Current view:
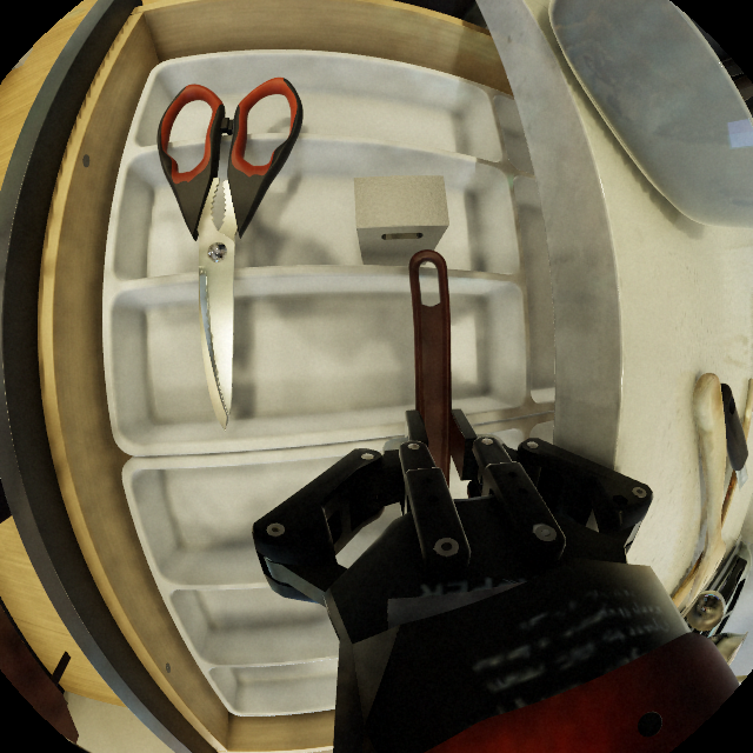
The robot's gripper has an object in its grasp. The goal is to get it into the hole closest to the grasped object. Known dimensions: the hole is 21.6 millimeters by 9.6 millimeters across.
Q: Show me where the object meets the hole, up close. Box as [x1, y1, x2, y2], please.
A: [330, 180, 510, 360]
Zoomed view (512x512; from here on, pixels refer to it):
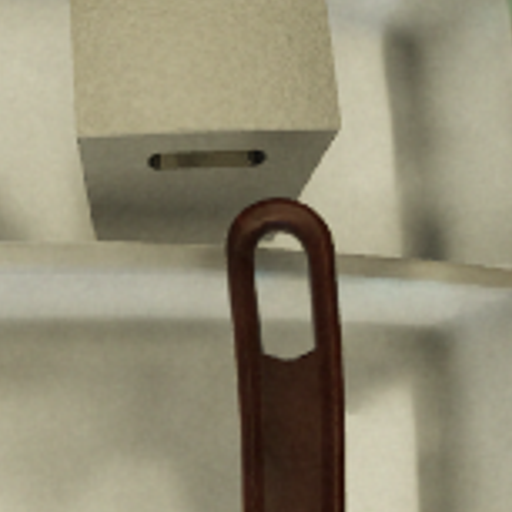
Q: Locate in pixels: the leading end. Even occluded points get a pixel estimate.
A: (275, 198)
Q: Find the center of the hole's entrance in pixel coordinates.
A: (207, 159)
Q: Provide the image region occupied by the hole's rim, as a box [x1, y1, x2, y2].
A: [147, 149, 270, 170]
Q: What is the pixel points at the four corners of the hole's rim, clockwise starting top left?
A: (148, 153), (270, 149), (263, 166), (147, 170)
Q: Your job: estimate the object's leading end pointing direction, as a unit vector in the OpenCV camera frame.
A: [-0.05, -0.99, -0.10]
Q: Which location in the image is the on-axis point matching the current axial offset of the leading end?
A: (210, 200)
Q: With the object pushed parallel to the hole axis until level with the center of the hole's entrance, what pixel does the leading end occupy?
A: (271, 158)
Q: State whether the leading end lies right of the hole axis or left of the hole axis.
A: right
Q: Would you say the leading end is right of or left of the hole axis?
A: right
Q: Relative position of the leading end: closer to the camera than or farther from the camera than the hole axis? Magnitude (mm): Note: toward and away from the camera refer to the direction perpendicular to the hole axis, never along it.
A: farther, 2 mm
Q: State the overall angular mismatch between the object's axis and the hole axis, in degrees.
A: 1°
